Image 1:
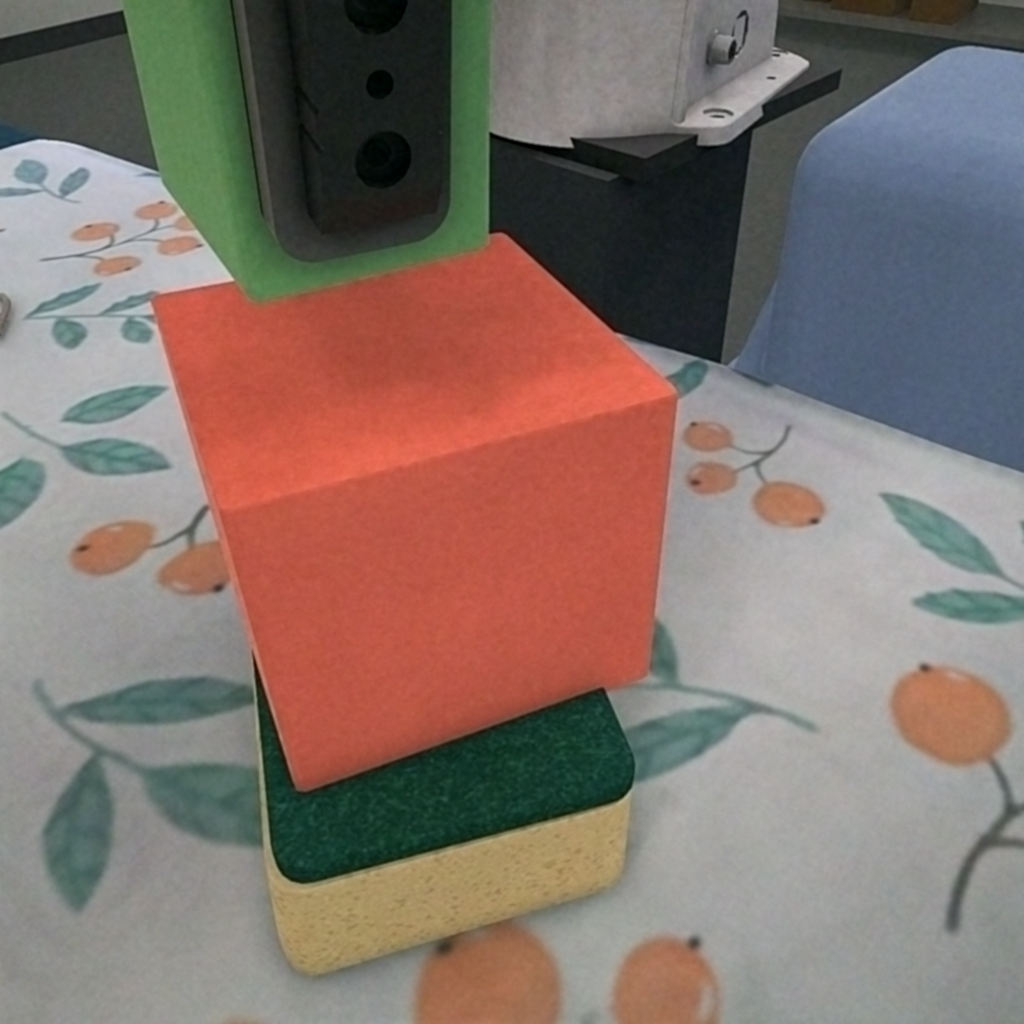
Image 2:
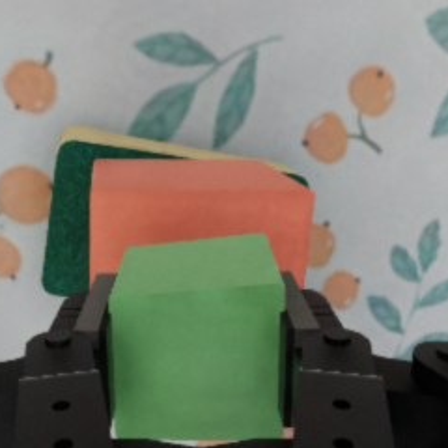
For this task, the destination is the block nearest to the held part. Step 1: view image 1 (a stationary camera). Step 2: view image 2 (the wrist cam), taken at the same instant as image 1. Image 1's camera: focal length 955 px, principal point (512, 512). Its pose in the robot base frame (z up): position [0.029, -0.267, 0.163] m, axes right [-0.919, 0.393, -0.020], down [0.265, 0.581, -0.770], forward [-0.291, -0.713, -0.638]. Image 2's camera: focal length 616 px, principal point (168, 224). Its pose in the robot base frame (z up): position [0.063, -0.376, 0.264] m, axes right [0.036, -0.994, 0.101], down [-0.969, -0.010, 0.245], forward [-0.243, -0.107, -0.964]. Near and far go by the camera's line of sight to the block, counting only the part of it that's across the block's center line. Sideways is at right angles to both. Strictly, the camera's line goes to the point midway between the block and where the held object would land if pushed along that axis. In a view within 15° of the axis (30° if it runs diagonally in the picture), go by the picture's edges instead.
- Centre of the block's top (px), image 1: (391, 338)
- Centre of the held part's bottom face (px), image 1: (321, 216)
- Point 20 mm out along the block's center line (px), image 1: (378, 224)
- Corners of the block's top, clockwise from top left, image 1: (147, 294), (506, 225), (683, 391), (211, 515)
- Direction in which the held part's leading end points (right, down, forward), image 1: [-0.02, 0.69, 0.72]
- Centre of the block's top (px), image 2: (199, 299)
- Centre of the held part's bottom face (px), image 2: (196, 300)
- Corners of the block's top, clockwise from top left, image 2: (88, 186), (316, 190), (296, 399), (87, 403)
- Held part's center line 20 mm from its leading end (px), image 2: (198, 329)
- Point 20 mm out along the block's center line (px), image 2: (210, 325)
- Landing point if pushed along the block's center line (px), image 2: (184, 271)
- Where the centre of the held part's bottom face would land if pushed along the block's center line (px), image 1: (344, 365)
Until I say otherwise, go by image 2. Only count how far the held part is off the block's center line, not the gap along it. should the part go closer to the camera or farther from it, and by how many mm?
farther from the camera, 11 mm
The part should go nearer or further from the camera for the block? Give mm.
Further, 11 mm.
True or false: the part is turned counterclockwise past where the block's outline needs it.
True
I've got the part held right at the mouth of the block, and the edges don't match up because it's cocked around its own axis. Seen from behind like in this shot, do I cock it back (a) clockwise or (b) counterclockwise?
a
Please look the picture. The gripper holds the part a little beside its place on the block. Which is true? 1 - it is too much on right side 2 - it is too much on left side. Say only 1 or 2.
2
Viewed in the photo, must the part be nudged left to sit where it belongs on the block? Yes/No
No
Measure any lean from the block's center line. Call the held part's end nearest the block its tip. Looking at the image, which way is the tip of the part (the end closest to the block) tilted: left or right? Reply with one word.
right
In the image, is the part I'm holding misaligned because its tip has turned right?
Yes
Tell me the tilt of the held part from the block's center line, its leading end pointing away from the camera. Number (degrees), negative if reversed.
3
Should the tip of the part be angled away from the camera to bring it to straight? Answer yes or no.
no
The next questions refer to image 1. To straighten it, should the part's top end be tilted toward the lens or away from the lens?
Away from the lens, 7 degrees.
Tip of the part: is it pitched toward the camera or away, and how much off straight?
Away, 7°
